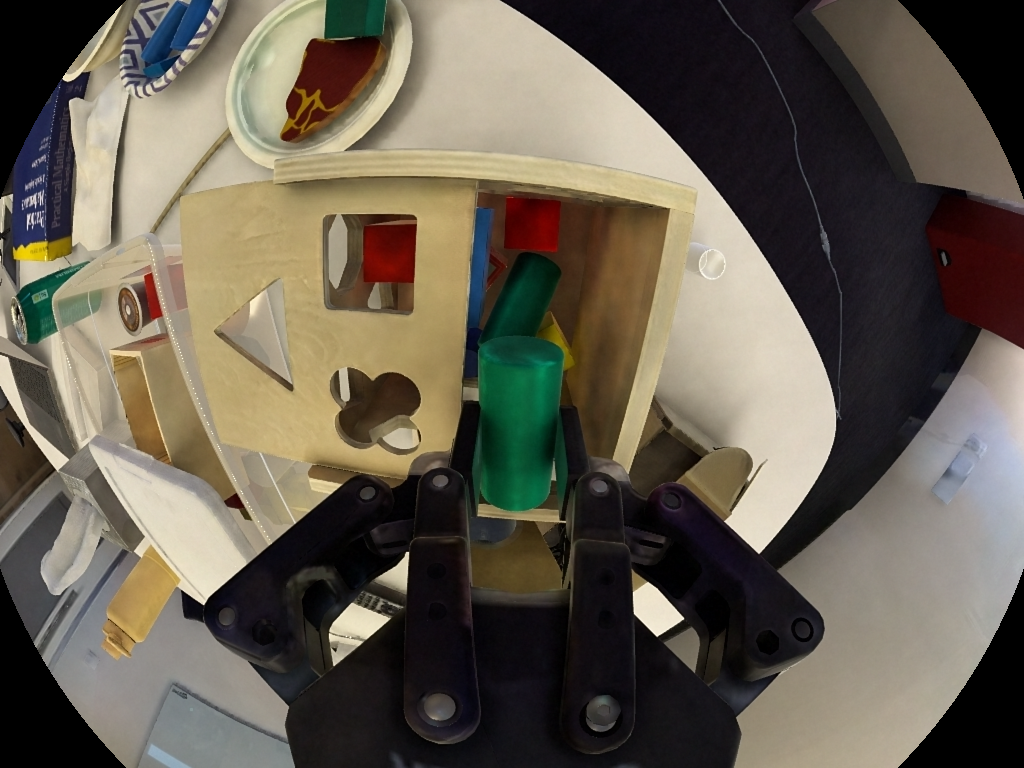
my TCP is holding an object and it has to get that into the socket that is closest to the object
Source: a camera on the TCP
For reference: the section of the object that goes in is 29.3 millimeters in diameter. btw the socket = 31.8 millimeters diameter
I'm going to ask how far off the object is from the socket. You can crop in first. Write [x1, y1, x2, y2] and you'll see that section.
[280, 250, 670, 640]
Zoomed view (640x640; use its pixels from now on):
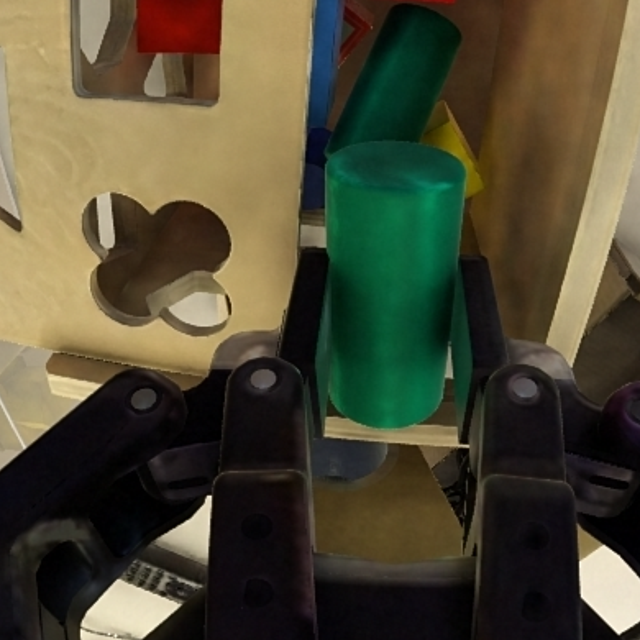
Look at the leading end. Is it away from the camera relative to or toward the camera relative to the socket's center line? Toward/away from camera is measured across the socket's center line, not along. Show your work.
Leading end at [385, 390], socket at [337, 441]
Gap along the axis ≈ 38.4 mm
Pushed straight in, it lands at [370, 485]
Its miss has a component of 38.9 px toward the camera
Scale that way ≈ 2.48 px/mm
Offset = 38.9 / 2.48 = 15.7 mm
=> toward
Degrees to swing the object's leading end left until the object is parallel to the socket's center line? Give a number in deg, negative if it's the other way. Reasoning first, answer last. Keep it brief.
Leading end at [385, 390]
50 mm back along its center line: [393, 207]
If it were straight, that would be at [412, 209]
The difference has a component of 19.5 px left
At about 4.84 px/mm, that's 19.5 / 4.84 = 4.0 mm
Its rear end leans asin(4.0 / 50) = 5° that way, so its leading end points right
=> +5
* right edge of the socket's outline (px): [389, 448]
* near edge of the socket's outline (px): [331, 481]
